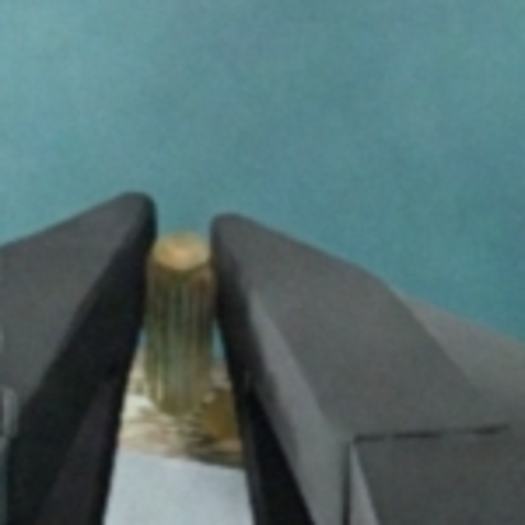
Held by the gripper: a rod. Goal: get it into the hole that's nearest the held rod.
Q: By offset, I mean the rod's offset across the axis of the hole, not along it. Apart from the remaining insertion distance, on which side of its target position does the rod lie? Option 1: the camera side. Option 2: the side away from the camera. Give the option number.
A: 2

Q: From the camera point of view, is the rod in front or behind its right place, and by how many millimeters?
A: Behind, 4 mm

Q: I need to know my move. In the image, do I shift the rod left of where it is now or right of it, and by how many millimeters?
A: Right of it, 6 mm

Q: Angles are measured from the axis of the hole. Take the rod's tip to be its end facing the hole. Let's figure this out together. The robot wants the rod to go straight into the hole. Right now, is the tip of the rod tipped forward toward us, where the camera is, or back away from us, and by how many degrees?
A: Back away from us, 5.6 degrees.

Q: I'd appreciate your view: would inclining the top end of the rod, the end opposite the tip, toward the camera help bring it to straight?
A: No

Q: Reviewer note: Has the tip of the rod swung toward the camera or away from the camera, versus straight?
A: The tip has swung 5.6° away from the camera.

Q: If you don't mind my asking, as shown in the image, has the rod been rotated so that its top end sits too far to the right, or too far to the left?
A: Its top end sits 14.9° too far to the right.
